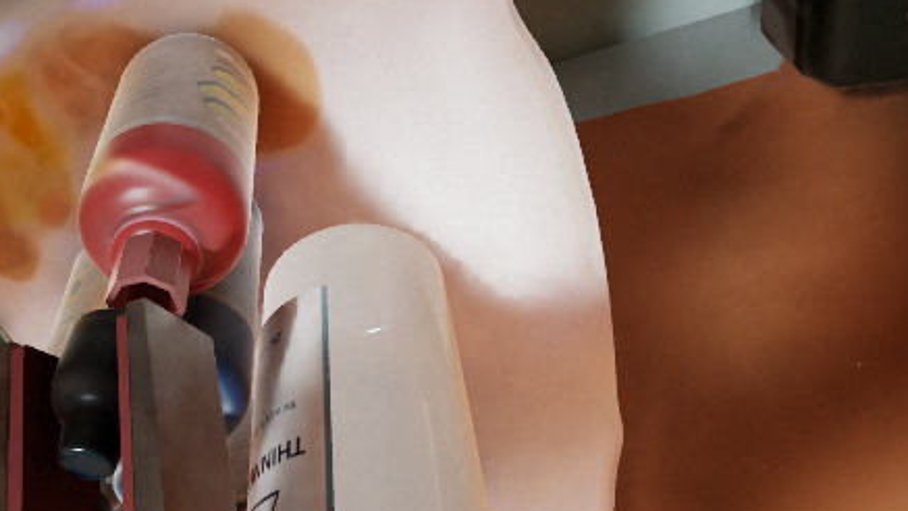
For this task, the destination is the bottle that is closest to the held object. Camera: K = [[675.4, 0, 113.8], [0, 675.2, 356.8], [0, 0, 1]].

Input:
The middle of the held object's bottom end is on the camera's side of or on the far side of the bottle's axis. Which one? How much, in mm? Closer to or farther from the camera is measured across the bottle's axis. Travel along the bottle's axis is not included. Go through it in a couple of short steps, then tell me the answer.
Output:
Leading end at [119, 343], bottle at [144, 305]
Gap along the axis ≈ 5.5 mm
Pushed straight on, it lands at [124, 321]
Its miss has a component of 20.3 px away from the camera
Scale that way ≈ 3.72 px/mm
Offset = 20.3 / 3.72 = 5.5 mm
=> Far side, 5.5 mm
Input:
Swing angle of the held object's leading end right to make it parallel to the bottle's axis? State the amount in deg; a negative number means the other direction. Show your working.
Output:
Leading end at [119, 343]
20 mm back along its center line: [95, 434]
If it were straight, that would be at [98, 433]
The difference has a component of 2.9 px left
At about 6.06 px/mm, that's 2.9 / 6.06 = 0.5 mm
Its rear end leans asin(0.5 / 20) = 1° that way, so its leading end points right
=> -1
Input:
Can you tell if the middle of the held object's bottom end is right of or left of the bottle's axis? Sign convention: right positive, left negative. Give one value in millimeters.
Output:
-2.9
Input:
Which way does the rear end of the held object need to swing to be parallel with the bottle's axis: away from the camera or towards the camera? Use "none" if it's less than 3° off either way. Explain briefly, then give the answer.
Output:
Leading end at [119, 343]
20 mm back along its center line: [95, 434]
If it were straight, that would be at [98, 433]
The difference has a component of 1.9 px away from the camera
At about 3.32 px/mm, that's 1.9 / 3.32 = 0.6 mm
Its rear end leans asin(0.6 / 20) = 2° that way, so its leading end points towards the camera
=> none
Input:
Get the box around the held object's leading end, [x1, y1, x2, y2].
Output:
[69, 307, 171, 376]
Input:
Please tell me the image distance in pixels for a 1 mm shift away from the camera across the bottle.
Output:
3.8
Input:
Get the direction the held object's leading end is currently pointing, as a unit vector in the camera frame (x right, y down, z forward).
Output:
[0.20, -0.76, 0.61]
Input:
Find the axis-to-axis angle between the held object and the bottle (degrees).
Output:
2°
